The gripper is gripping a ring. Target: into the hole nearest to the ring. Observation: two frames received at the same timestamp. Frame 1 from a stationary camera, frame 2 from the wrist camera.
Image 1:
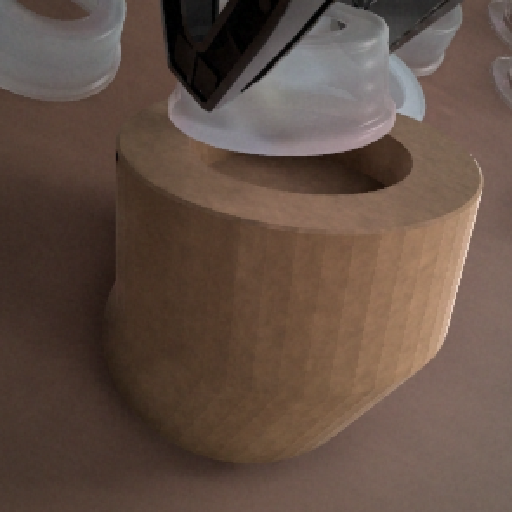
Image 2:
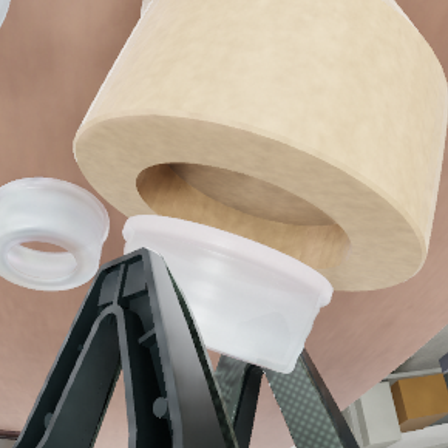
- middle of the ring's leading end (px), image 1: (281, 113)
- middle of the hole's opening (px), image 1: (301, 146)
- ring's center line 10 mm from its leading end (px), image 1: (283, 62)
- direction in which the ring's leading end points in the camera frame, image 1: [-0.03, 0.85, 0.52]
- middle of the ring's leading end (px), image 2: (228, 259)
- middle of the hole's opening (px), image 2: (241, 223)
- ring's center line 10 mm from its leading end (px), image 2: (212, 305)
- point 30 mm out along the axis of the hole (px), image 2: (188, 366)
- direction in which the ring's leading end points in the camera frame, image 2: [0.33, -0.90, 0.28]
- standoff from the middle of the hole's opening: 6.6 mm
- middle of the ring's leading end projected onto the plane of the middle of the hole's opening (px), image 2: (238, 230)
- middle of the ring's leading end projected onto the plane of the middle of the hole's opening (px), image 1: (278, 144)
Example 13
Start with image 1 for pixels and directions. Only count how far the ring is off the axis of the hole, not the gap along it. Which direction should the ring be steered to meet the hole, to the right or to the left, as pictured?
It should be steered to the right.
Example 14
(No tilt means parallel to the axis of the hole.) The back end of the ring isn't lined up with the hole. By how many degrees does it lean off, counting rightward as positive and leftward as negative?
-4°
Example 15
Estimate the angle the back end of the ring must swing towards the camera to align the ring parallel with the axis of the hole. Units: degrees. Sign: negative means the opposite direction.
-1
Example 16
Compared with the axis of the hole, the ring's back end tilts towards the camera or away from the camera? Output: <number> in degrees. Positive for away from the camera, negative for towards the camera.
-1
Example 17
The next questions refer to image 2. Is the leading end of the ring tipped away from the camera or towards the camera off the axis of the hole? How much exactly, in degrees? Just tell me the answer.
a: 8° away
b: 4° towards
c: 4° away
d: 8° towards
b
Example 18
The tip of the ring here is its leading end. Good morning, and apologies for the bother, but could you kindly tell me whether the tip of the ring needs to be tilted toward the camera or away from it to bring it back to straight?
Away
